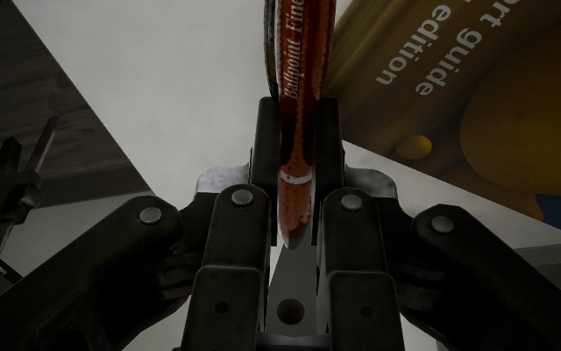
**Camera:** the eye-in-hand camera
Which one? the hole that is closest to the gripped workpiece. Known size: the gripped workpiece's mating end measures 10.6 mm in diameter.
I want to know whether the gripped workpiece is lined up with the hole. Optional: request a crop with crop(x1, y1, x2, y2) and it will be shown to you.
crop(220, 170, 400, 350)
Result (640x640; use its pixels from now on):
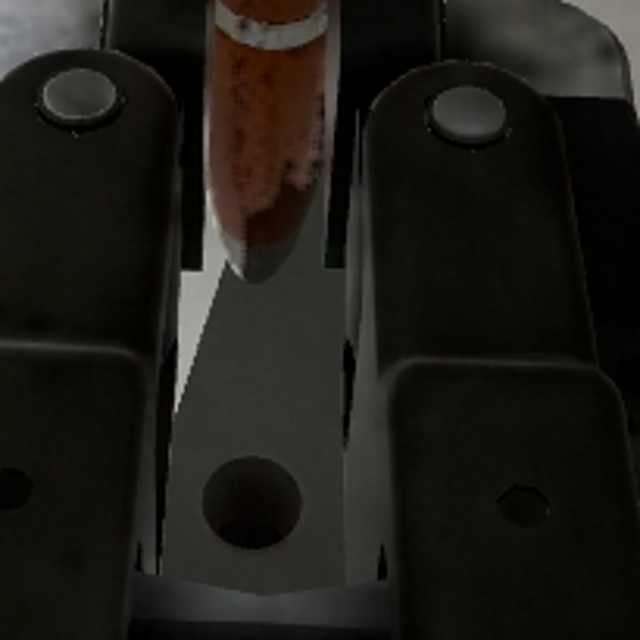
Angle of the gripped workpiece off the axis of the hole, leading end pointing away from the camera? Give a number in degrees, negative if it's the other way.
6
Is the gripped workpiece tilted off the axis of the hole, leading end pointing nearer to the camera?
No
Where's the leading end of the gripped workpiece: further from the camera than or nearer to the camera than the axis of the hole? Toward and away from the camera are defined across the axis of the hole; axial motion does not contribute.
Further
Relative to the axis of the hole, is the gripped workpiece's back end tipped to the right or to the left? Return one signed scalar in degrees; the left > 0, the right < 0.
0
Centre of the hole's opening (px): x=251, y=502
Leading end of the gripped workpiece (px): x=254, y=269
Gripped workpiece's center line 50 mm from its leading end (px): x=275, y=10
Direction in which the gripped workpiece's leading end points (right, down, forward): [-0.02, 0.55, 0.83]
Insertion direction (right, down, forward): [-0.03, 0.64, 0.77]
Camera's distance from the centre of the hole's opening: 24.5 cm
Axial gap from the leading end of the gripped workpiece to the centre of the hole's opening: 35 mm
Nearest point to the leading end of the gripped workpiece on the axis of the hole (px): x=265, y=348
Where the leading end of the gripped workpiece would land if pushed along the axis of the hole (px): x=242, y=427
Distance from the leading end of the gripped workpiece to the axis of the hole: 10 mm
